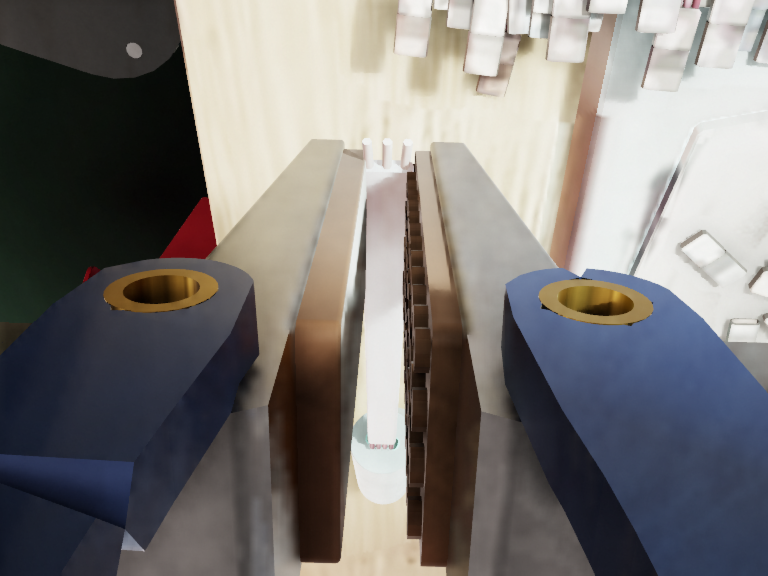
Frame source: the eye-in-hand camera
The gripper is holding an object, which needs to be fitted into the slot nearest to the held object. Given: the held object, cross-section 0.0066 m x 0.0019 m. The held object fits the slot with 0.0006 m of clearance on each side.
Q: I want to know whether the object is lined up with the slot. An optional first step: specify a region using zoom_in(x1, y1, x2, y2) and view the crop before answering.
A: zoom_in(340, 380, 440, 480)
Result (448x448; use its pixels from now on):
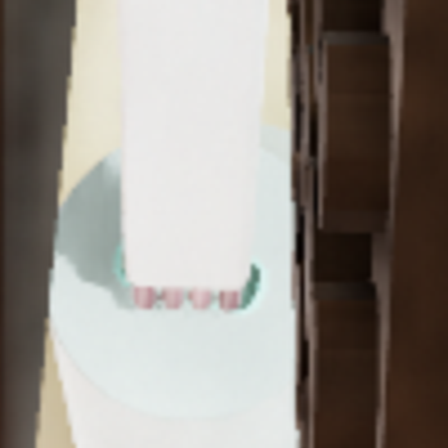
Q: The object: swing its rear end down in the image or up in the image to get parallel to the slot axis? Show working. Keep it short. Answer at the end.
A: Leading end at (187, 300)
30 mm back along its center line: (190, 91)
If it were straight, that would be at (182, 164)
The difference has a component of 74.9 px up in the image
At about 21.31 px/mm, that's 74.9 / 21.31 = 3.5 mm
Its rear end leans asin(3.5 / 30) = 7° that way, so its leading end points down in the image
Answer: Down
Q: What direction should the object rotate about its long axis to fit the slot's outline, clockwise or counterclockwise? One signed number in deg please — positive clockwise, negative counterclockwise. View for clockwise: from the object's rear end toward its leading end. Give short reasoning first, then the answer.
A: Across its leading end, its midline runs from (132, 298) to (241, 301)
Matched to the slot, that would run from (134, 286) to (240, 313)
So it's rolled about 13° counterclockwise
Answer: 13
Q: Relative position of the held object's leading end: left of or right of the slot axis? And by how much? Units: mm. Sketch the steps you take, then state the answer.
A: Leading end at (187, 300), slot at (190, 271)
Gap along the axis ≈ 2.7 mm
Pushed straight in, it lands at (187, 310)
Its miss has a component of 2.9 px left
Scale that way ≈ 18.38 px/mm
Offset = 2.9 / 18.38 = 0.2 mm
Answer: Left, 0.2 mm
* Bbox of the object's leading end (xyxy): [132, 288, 241, 311]
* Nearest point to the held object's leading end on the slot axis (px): (190, 260)
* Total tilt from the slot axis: 7°
